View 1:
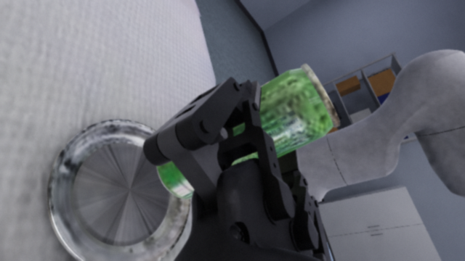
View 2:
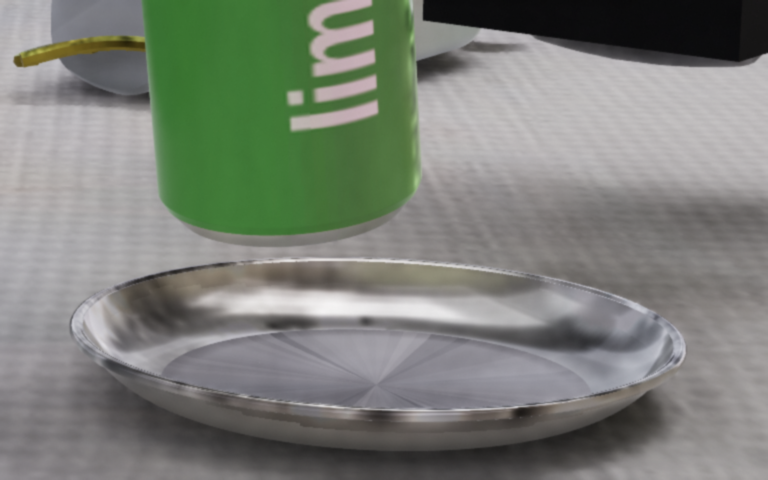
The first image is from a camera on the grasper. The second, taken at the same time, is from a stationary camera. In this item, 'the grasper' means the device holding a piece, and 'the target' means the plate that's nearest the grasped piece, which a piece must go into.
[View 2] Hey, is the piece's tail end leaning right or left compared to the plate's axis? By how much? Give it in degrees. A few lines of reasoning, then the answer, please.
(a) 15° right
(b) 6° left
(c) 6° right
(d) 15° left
Leading end at [291, 207]
30 mm back along its center line: [282, 74]
If it were straight, that would be at [297, 70]
The difference has a component of 13.7 px left
At about 4.7 px/mm, that's 13.7 / 4.7 = 2.9 mm
Its tail end leans asin(2.9 / 30) = 6° that way, so its leading end points right
=> b
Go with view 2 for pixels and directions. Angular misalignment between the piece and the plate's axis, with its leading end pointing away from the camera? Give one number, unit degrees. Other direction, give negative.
8
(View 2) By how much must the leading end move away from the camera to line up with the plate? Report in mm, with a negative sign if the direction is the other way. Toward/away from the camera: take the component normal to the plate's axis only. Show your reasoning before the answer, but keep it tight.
View 2: leading end at [291, 207], plate at [378, 326]
View 1: leading end at [175, 172], plate at [138, 186]
Let g be the gap along the axis, d the offset away from view 2's camera, and s the offset to the right in view 2
s ≈ -19.9 mm
In view 2 it looks 24.8 mm out along the axis: 0.97 g + 0.25 d = 24.8
In view 1 it looks 0.2 mm across the axis (down is positive): 0.92 d - 0.39 s = 0.2
Solving: g = 27.7 mm, d = -8.2 mm
=> 8.2
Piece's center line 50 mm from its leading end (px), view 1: [218, 149]
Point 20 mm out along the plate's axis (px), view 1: [152, 181]
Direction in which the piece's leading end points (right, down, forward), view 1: [-0.83, 0.46, 0.31]
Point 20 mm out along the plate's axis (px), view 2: [382, 238]
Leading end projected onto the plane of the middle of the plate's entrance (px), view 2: [287, 332]
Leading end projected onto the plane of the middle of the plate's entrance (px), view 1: [156, 179]
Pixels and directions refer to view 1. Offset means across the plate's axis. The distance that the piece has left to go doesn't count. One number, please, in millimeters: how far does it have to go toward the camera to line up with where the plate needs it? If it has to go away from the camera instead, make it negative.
+21.6 mm
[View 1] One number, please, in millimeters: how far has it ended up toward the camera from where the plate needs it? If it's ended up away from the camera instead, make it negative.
-21.6 mm
